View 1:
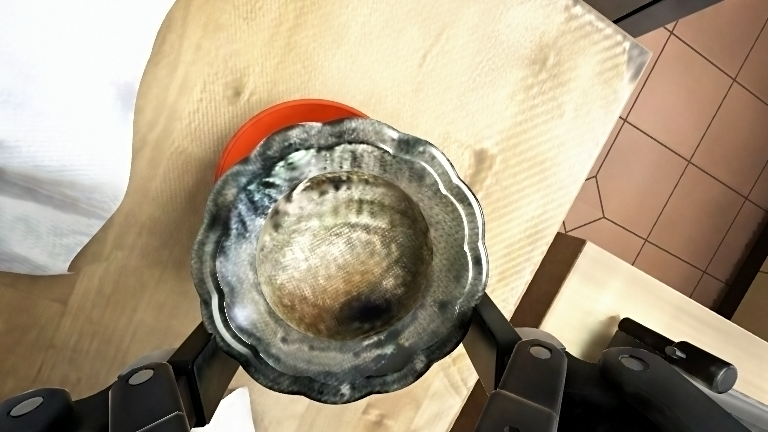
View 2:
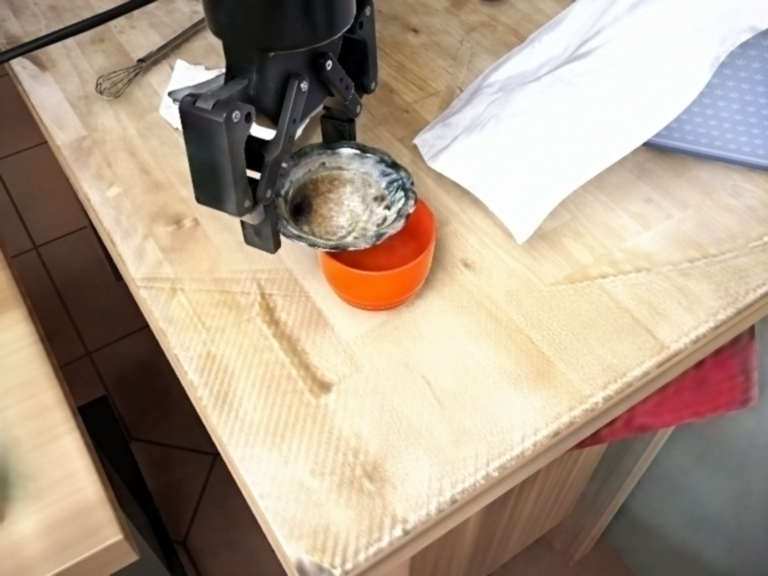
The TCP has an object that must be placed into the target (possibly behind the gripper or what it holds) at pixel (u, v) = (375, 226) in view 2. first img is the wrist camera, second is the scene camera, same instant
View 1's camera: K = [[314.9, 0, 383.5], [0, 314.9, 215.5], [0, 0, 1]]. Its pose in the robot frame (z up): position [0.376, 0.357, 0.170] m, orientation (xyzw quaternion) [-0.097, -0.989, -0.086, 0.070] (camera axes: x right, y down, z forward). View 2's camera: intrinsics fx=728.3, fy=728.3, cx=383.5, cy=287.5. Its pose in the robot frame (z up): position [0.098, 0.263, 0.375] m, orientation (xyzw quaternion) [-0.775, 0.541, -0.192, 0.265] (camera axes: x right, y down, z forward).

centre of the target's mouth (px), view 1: (317, 200)
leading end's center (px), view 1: (346, 246)
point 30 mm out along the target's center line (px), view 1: (312, 211)
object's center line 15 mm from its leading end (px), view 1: (347, 256)
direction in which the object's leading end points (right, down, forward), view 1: [-0.14, -0.14, 0.98]
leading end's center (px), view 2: (340, 225)
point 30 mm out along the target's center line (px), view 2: (375, 191)
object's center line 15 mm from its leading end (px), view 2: (340, 207)
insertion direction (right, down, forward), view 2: [-0.01, 0.62, 0.79]
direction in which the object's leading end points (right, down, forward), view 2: [-0.03, 0.63, 0.78]
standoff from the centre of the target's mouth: 1 mm
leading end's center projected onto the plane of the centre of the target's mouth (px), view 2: (340, 226)
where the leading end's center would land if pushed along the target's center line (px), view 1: (346, 245)

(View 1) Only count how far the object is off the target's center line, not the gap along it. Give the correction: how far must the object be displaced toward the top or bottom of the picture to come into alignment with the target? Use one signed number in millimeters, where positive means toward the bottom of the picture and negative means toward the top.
-18 mm

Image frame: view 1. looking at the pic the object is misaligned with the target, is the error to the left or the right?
to the right

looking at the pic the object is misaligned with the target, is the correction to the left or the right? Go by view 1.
to the left
